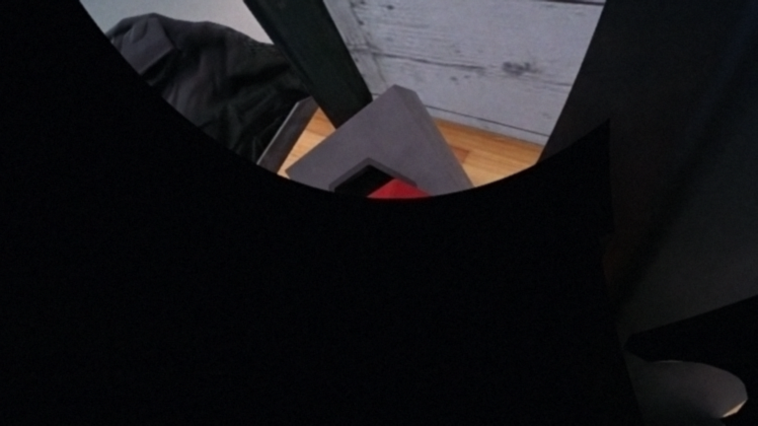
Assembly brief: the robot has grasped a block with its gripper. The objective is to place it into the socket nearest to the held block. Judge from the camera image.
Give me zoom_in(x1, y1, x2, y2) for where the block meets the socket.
zoom_in(340, 90, 610, 360)
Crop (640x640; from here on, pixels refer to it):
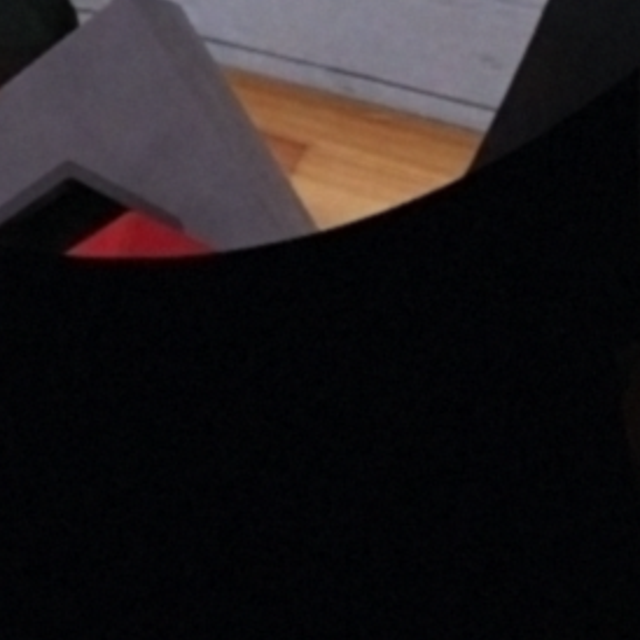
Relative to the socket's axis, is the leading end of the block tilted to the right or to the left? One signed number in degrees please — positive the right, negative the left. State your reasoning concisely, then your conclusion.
Leading end at (140, 321)
10 mm back along its center line: (138, 339)
If it were straight, that would be at (124, 336)
The difference has a component of 12.8 px to the right
At about 5.51 px/mm, that's 12.8 / 5.51 = 2.3 mm
Its tail end leans asin(2.3 / 10) = 13° that way, so its leading end points to the left
So: -13
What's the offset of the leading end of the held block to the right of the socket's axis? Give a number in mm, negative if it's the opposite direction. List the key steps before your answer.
Leading end at (140, 321), socket at (79, 285)
Gap along the axis ≈ 16.6 mm
Pushed straight in, it lands at (162, 298)
Its miss has a component of 83.6 px to the right
Scale that way ≈ 4.6 px/mm
Offset = 83.6 / 4.6 = 18.2 mm
So: 18.2
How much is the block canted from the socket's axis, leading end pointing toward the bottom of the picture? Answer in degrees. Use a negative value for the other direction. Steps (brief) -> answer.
Leading end at (140, 321)
10 mm back along its center line: (138, 339)
If it were straight, that would be at (124, 336)
The difference has a component of 2.1 px toward the bottom of the picture
At about 5.43 px/mm, that's 2.1 / 5.43 = 0.4 mm
Its tail end leans asin(0.4 / 10) = 2° that way, so its leading end points toward the top of the picture
So: -2
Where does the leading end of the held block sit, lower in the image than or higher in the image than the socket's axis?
Lower
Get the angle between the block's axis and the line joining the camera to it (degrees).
19
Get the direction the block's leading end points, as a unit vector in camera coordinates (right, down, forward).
[0.09, -0.29, 0.95]
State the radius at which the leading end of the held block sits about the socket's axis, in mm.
18.2
